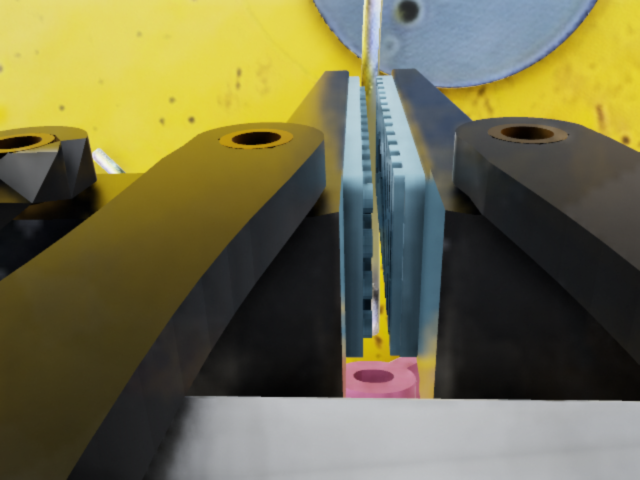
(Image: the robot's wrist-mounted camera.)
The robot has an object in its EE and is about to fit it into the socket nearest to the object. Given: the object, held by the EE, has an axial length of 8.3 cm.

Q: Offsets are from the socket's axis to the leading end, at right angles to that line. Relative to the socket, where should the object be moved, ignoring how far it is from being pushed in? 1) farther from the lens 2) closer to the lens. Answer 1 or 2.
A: 2
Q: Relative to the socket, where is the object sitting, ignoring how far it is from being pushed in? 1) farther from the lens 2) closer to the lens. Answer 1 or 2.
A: 1
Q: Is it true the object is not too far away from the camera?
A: No
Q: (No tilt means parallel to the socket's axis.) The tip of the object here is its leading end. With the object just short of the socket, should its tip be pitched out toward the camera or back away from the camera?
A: Out toward the camera
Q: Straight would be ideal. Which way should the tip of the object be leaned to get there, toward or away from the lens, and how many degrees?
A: Toward the lens, 15.6°
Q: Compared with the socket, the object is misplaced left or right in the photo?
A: Left
